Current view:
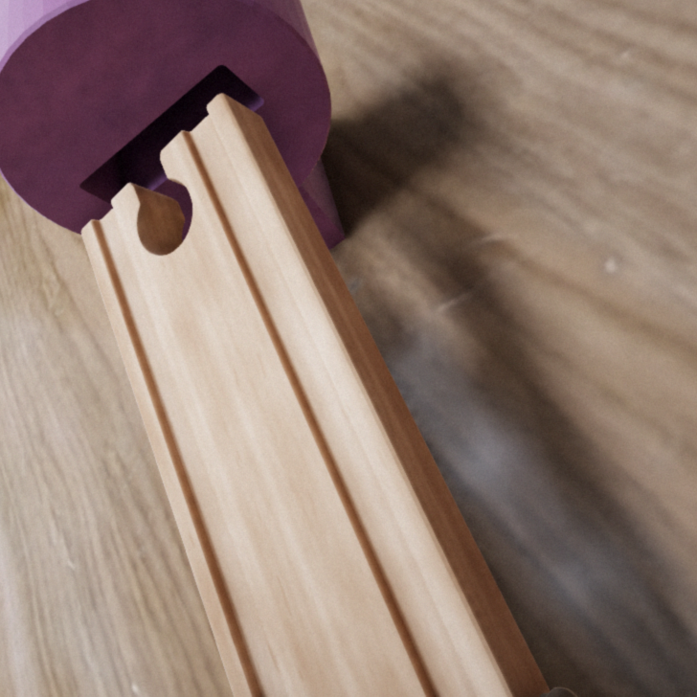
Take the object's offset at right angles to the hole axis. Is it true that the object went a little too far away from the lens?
No

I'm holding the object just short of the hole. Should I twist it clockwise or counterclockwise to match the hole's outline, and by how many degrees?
Clockwise, 1.7 degrees.

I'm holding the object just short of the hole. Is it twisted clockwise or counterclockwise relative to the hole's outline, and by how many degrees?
Counterclockwise, 1.7 degrees.

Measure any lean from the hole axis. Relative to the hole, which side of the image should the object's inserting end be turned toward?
Right

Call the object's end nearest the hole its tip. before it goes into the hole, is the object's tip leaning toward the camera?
yes

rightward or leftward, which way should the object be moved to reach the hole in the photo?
rightward
